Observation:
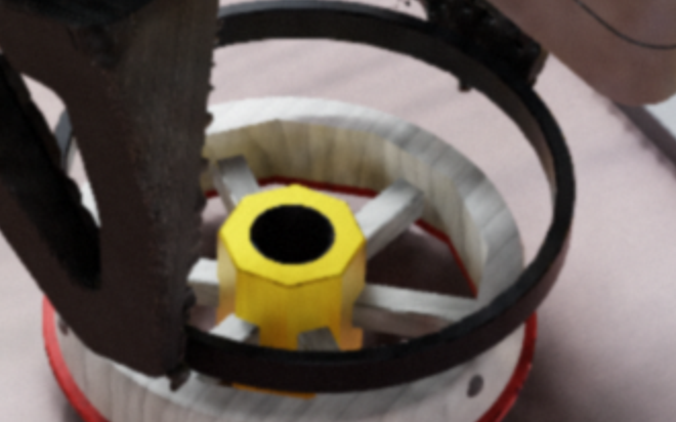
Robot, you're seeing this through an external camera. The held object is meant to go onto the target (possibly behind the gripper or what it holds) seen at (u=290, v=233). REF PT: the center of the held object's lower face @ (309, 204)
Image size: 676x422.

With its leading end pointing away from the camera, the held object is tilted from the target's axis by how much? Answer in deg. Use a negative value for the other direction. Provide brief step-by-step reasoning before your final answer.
Leading end at (309, 204)
10 mm back along its center line: (312, 151)
If it were straight, that would be at (311, 151)
The difference has a component of 0.3 px away from the camera
At about 5.12 px/mm, that's 0.3 / 5.12 = 0.1 mm
Its top leans asin(0.1 / 10) = 1° that way, so its leading end points toward the camera
Answer: -1
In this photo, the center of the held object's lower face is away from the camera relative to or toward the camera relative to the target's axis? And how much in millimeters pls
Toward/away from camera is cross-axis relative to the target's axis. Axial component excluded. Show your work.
Leading end at (309, 204), target at (290, 233)
Gap along the axis ≈ 6.9 mm
Pushed straight on, it lands at (308, 239)
Its miss has a component of 5.4 px toward the camera
Scale that way ≈ 5.12 px/mm
Offset = 5.4 / 5.12 = 1.1 mm
Answer: 1.1 mm toward
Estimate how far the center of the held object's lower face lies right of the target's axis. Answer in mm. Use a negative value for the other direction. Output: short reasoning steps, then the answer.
Leading end at (309, 204), target at (290, 233)
Gap along the axis ≈ 6.9 mm
Pushed straight on, it lands at (308, 239)
Its miss has a component of 17.8 px right
Scale that way ≈ 7.25 px/mm
Offset = 17.8 / 7.25 = 2.5 mm
Answer: 2.5
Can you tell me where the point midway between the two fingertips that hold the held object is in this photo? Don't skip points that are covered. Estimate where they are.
(316, 217)
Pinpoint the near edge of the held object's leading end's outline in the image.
(303, 395)
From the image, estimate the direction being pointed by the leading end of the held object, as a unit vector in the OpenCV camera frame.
[-0.04, 0.72, 0.70]
